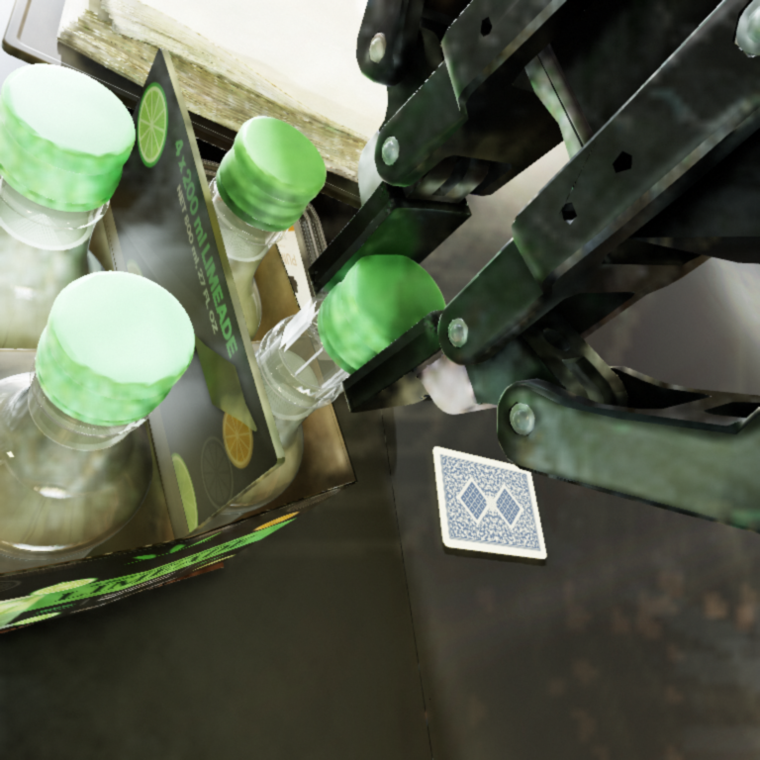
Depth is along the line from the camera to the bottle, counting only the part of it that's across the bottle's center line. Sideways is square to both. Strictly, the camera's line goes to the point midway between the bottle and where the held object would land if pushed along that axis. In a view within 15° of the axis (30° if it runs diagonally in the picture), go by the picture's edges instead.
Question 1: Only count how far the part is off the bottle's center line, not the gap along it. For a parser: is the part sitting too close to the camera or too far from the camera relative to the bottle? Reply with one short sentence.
It is too far from the camera.

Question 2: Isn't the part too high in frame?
No

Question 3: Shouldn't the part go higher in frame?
Yes

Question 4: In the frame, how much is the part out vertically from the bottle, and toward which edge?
4.7 mm, toward the bottom edge

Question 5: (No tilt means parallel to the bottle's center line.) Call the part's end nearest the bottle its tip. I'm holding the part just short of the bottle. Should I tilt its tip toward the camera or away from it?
Toward the camera.

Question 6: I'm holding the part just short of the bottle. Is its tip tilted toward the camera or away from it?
Away from the camera.
